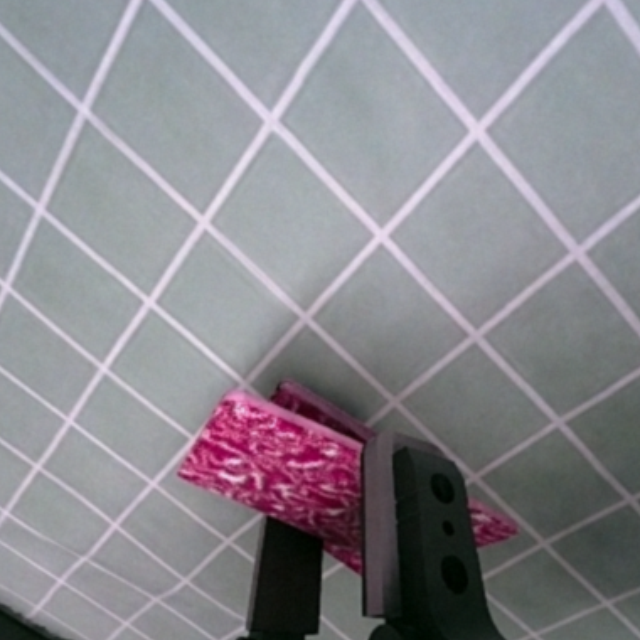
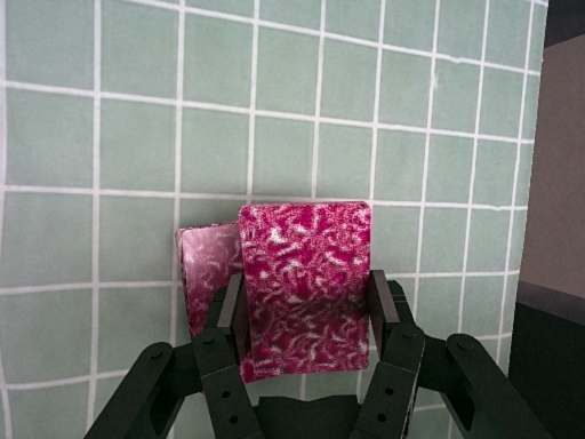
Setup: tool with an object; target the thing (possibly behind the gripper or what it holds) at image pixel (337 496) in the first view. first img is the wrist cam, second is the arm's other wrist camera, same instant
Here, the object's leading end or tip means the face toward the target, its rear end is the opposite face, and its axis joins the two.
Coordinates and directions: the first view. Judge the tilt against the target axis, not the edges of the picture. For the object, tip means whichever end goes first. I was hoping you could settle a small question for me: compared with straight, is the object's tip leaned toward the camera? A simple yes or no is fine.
Yes
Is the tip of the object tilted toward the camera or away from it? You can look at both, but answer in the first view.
toward
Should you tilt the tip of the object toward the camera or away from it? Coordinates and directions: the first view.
away
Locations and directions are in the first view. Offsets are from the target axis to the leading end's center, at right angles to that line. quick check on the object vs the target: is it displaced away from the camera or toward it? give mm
toward the camera, 27.9 mm
